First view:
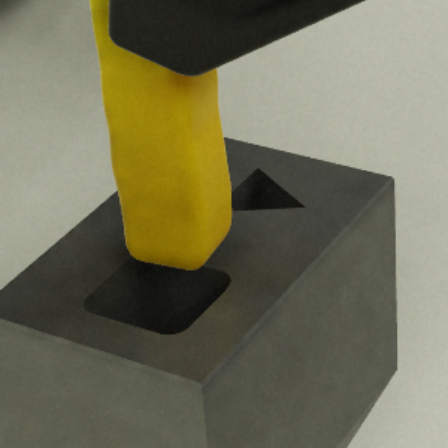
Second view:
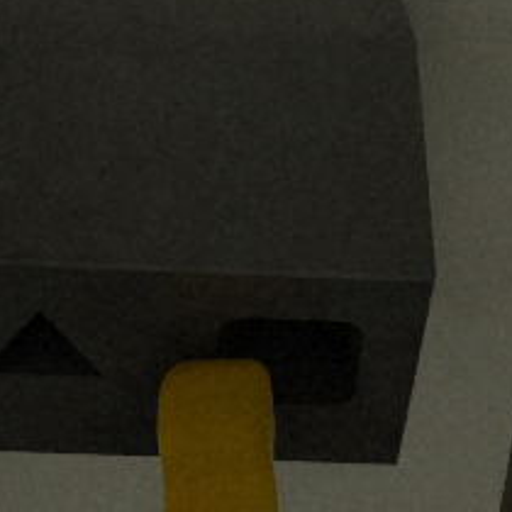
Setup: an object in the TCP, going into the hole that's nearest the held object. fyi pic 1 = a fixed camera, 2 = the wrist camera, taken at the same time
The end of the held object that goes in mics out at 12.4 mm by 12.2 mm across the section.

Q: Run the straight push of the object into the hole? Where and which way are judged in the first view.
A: Not yet. Twist the object 7° clockwise, as seen from its rear end. Shift the object 0.0036 m left and 0.0063 m to the near side. Then guide it straight in.
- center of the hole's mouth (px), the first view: (158, 291)
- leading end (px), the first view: (180, 250)
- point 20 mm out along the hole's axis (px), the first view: (144, 161)
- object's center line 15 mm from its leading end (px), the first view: (169, 155)
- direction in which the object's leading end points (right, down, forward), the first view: [0.08, 0.85, 0.52]
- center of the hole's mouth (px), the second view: (287, 362)
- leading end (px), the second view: (220, 380)
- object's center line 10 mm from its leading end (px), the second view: (219, 464)
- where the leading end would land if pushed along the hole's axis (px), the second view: (220, 364)
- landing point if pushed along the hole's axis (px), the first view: (182, 262)
